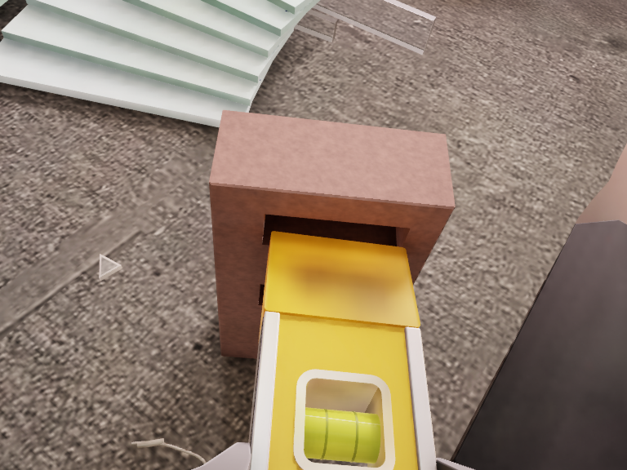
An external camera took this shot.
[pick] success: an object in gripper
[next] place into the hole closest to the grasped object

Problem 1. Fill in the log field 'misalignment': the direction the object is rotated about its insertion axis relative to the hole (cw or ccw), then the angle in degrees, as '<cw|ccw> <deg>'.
cw 3
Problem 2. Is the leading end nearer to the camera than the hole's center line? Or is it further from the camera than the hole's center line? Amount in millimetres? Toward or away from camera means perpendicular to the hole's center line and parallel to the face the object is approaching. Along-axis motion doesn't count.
Further, 1.4 mm
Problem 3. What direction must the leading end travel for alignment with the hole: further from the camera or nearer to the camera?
Nearer
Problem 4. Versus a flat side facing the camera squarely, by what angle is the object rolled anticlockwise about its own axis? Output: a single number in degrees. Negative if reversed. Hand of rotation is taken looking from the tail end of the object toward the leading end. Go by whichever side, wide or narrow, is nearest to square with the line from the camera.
-11
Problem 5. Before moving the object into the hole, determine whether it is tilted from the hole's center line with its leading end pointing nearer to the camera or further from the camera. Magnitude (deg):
Further, 8°
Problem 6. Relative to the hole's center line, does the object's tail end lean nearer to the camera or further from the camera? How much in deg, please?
Nearer, 8°
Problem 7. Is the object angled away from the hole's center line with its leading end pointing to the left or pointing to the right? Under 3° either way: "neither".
neither
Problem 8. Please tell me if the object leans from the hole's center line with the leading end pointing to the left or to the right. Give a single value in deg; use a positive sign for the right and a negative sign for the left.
-1
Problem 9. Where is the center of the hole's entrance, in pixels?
[334, 236]
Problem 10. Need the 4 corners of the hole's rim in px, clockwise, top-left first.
[264, 214], [410, 228], [397, 257], [262, 244]
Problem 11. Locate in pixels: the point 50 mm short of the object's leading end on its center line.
[337, 411]
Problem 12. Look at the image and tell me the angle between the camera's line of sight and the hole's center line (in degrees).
56°
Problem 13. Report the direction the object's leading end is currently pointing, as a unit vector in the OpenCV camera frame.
[0.02, -0.74, 0.67]
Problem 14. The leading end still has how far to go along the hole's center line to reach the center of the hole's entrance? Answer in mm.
2.9 mm
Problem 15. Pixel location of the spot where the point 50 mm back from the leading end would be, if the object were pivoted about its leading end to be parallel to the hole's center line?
[333, 421]
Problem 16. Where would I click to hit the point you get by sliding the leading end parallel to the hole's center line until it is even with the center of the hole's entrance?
[336, 239]
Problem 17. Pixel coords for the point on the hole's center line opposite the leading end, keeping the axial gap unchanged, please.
[333, 244]
